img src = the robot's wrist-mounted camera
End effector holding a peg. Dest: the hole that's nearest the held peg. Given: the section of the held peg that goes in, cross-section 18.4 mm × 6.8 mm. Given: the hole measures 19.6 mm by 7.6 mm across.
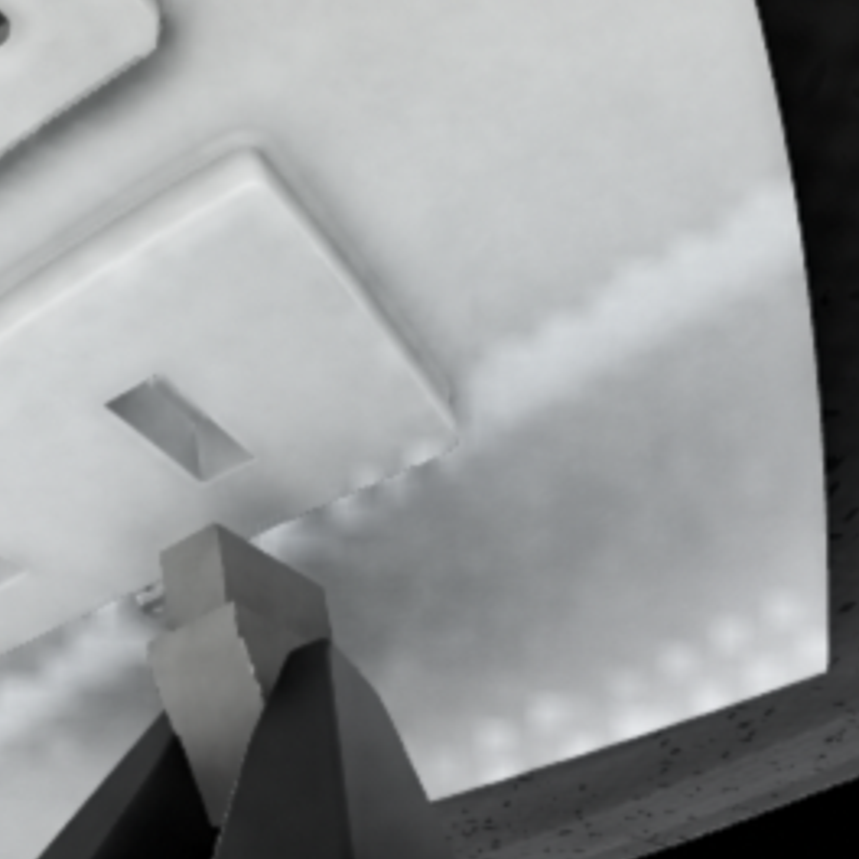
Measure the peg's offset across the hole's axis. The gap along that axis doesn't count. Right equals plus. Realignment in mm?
-4.6 mm

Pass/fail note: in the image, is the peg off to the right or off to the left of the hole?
Off to the right

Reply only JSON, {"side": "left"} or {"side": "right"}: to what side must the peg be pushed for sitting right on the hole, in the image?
{"side": "left"}

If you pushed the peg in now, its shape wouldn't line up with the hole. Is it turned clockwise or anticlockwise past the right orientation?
It's turned anticlockwise past it.

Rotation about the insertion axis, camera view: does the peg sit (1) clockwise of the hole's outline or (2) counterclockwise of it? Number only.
2

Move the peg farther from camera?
Yes

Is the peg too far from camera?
No
